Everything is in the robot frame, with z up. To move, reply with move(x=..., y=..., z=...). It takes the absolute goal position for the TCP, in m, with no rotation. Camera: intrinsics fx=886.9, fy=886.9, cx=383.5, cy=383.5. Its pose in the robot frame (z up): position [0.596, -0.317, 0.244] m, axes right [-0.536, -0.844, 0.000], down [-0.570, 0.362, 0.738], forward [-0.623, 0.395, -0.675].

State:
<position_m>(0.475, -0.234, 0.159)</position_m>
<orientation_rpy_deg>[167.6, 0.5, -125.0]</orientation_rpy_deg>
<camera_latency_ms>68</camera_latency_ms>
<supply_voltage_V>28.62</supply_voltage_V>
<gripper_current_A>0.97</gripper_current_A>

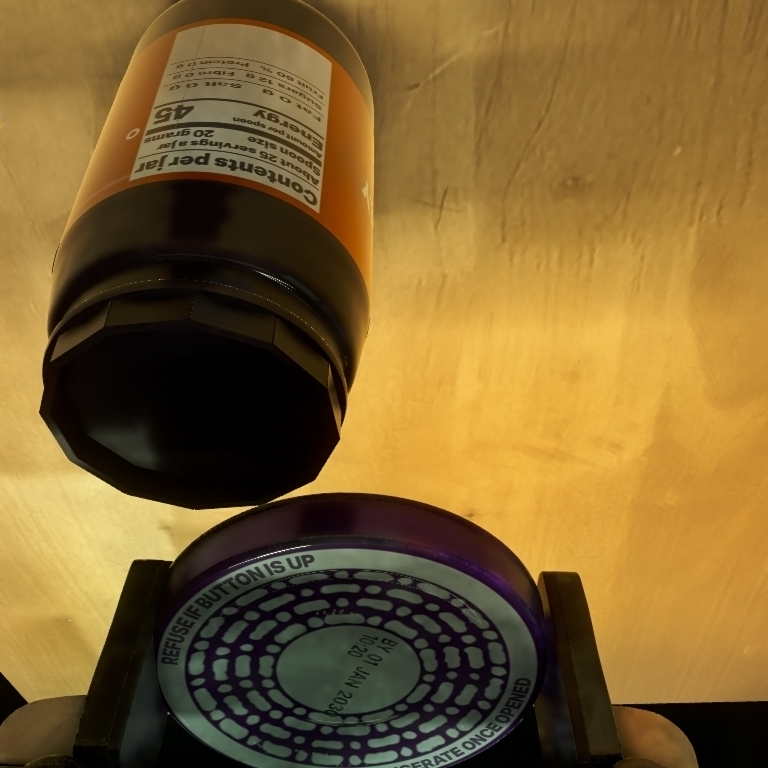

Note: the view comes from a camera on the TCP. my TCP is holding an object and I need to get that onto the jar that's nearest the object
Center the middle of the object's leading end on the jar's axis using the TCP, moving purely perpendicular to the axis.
move(x=0.497, y=-0.209, z=0.159)
